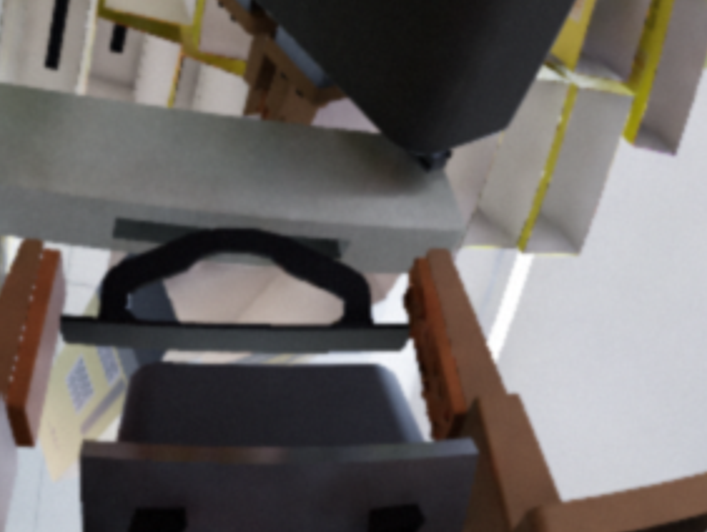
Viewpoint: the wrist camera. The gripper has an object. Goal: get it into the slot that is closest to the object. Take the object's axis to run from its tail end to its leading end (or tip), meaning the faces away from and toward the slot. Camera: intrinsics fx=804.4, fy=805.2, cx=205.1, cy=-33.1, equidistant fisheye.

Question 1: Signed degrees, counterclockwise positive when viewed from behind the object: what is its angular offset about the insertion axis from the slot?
+11
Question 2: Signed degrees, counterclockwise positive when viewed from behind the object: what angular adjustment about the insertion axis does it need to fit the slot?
-11
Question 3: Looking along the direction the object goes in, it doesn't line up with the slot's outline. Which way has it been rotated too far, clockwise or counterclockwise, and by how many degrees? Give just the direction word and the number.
counterclockwise 11
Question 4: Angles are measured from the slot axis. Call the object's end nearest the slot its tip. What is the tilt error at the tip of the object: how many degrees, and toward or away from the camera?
7° toward the camera
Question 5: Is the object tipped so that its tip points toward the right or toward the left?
Its tip points toward the right.
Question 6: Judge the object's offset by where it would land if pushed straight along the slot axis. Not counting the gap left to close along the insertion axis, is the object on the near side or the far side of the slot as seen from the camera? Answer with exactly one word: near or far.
near
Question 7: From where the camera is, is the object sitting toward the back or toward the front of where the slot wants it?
front
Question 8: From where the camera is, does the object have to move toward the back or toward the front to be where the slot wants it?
back
